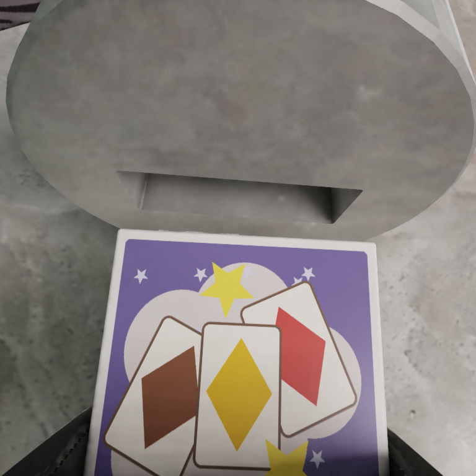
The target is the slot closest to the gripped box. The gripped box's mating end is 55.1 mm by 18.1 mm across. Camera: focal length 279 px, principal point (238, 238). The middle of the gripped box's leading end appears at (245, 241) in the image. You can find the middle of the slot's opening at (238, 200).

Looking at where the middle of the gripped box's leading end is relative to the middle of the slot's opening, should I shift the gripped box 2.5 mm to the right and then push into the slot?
No. That move goes the wrong way. Tilt the gripped box's tail end 9° toward the viewer, pivoting on its leading end. Move the gripped box 2.5 mm to the left. Then slide it straight in.
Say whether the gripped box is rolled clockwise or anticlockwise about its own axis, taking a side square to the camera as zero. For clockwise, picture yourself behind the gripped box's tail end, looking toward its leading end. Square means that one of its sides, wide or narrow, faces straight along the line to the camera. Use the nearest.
Clockwise
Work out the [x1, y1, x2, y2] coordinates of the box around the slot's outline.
[114, 170, 364, 224]
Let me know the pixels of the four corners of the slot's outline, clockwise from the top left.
(114, 170), (364, 189), (333, 224), (139, 209)
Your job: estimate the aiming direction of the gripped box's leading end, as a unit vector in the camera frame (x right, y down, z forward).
[0.05, -0.98, 0.21]
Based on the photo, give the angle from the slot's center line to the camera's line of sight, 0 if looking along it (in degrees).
61
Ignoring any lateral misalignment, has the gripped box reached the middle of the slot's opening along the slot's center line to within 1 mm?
No
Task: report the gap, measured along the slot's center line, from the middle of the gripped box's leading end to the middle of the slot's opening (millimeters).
11.1
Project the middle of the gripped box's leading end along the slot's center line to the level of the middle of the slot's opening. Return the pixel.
(248, 201)
